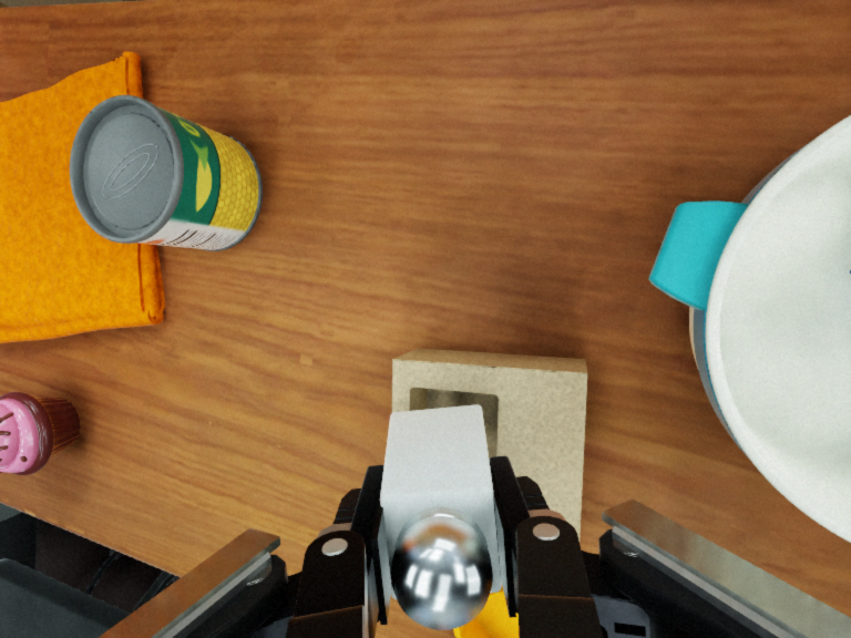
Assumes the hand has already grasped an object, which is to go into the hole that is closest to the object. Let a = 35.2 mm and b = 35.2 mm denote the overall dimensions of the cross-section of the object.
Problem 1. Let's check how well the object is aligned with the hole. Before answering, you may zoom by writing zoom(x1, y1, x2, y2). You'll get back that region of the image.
zoom(190, 278, 550, 638)
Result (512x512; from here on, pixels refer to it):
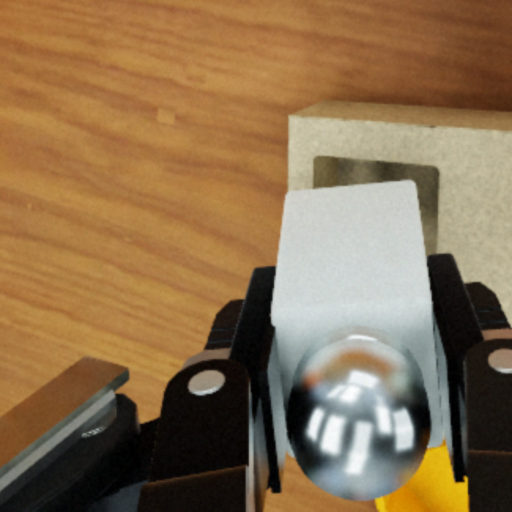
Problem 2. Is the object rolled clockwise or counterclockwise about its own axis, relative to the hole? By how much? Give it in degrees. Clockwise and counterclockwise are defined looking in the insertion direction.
counterclockwise, 7 degrees
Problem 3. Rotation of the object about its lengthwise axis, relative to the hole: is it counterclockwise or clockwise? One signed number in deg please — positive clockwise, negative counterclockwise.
-7
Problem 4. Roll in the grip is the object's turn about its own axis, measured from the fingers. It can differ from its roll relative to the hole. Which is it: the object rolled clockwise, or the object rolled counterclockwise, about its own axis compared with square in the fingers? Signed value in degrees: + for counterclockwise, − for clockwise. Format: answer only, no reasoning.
1
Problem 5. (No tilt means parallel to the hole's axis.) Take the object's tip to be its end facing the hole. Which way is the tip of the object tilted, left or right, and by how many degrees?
Left, 16 degrees
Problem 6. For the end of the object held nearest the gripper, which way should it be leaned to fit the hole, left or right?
left
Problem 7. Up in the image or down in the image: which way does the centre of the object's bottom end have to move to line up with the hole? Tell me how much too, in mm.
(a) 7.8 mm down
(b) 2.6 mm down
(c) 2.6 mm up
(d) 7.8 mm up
c
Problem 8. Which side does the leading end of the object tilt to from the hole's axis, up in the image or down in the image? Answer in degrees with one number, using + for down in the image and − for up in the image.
-2
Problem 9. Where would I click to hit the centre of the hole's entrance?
(373, 223)
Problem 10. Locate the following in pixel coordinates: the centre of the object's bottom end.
(356, 246)
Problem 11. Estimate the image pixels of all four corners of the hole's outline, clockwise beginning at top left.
(313, 154), (439, 166), (435, 296), (311, 277)
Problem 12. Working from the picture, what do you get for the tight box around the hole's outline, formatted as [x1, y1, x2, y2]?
[311, 154, 439, 296]
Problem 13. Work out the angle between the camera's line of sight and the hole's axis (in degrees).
23 degrees
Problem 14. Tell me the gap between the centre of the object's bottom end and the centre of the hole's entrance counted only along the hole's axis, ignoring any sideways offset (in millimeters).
12.4 mm
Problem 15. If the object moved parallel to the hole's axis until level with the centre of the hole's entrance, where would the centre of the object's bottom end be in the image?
(368, 232)
